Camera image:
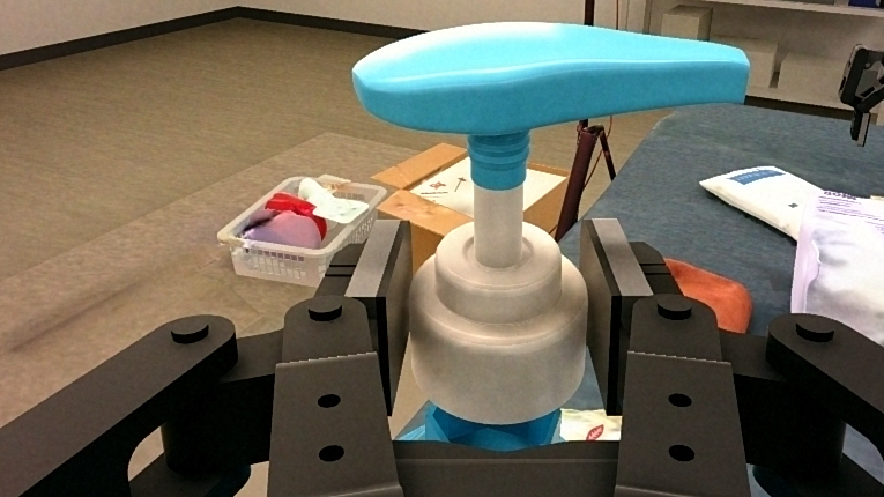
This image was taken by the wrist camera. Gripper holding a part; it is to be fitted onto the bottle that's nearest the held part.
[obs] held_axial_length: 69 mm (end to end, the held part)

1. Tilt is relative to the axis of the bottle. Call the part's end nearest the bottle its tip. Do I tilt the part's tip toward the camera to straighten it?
Yes.

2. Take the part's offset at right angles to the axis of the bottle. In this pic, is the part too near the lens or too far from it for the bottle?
Too near

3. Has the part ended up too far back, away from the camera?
No

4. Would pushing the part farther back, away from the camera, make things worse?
No
